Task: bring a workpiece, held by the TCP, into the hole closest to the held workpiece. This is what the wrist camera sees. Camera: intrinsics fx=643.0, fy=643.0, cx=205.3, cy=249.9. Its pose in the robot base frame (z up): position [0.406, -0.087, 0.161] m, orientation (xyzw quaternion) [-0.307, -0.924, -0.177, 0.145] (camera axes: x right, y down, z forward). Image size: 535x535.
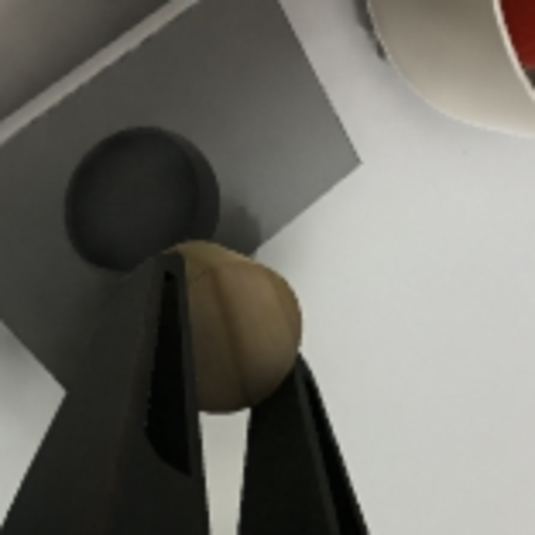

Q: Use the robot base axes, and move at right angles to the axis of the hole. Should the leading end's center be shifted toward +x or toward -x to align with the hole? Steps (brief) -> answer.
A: Move to the right ≈ -10.0 mm, along [-0.83, 0.56, 0.00]
Move toward the bottom of the picture ≈ -23.4 mm, along [0.56, 0.83, 0.00]
x: -10.0 × -0.83 + -23.4 × 0.56 = -4.8 mm
Answer: -x
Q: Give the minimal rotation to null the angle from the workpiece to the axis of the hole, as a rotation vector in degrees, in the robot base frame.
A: [-1, 2, 0]
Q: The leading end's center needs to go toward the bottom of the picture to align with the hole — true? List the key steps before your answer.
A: Leading end at (192, 308), hole at (145, 209)
Gap along the axis ≈ 1.3 mm
Pushed straight in, it lands at (190, 307)
Its miss has a component of 102.6 px toward the bottom of the picture
Scale that way ≈ 4.39 px/mm
Offset = 102.6 / 4.39 = 23.4 mm
Answer: No
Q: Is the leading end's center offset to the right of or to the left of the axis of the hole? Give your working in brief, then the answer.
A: Leading end at (192, 308), hole at (145, 209)
Gap along the axis ≈ 1.3 mm
Pushed straight in, it lands at (190, 307)
Its miss has a component of 43.4 px to the right
Scale that way ≈ 4.34 px/mm
Offset = 43.4 / 4.34 = 10.0 mm
Answer: Right
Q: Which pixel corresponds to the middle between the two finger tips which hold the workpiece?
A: (224, 308)
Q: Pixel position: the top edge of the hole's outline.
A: (143, 126)
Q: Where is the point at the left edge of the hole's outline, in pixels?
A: (64, 215)
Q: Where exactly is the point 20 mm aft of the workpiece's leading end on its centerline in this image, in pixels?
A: (231, 337)
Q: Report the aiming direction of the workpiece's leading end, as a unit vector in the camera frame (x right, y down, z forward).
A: [-0.40, -0.20, 0.89]
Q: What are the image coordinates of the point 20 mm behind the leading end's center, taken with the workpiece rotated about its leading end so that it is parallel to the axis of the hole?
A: (228, 341)
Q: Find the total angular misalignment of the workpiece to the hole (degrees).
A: 3°
